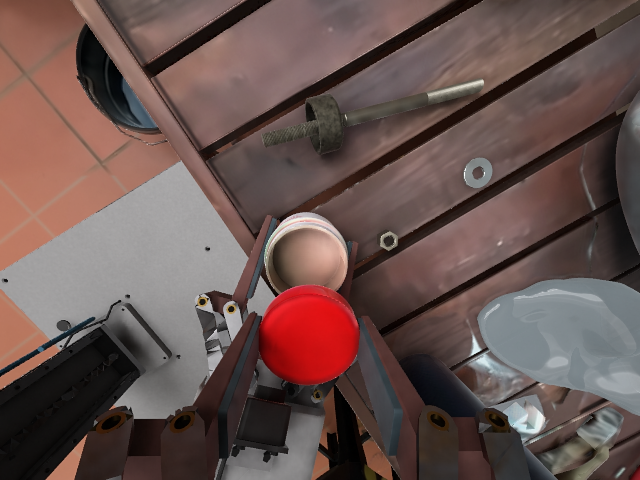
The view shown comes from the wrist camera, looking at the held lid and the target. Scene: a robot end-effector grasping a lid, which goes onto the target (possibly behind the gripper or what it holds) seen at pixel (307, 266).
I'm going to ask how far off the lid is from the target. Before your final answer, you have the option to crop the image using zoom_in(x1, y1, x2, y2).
zoom_in(190, 170, 470, 450)
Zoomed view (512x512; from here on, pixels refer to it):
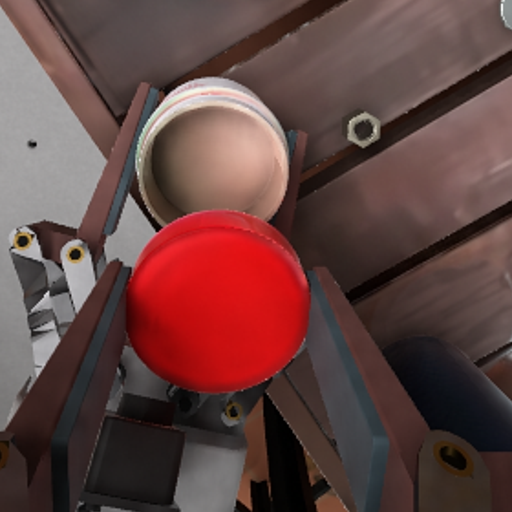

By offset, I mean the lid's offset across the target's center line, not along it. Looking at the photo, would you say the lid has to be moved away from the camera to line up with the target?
No

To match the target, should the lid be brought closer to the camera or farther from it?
Closer

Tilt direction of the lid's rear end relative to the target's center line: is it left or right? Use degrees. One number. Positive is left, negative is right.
0

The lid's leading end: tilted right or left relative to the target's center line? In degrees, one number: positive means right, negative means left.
0

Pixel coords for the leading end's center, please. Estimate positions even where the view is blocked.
(218, 289)

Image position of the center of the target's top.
(214, 175)

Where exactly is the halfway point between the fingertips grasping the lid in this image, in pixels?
(218, 288)

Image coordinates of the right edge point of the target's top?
(289, 172)

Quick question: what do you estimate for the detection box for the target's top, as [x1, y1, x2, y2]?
[138, 101, 288, 245]

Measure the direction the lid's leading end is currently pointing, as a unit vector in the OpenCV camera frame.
[-0.06, -0.21, 0.98]

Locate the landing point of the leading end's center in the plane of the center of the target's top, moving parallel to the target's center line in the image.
(217, 269)
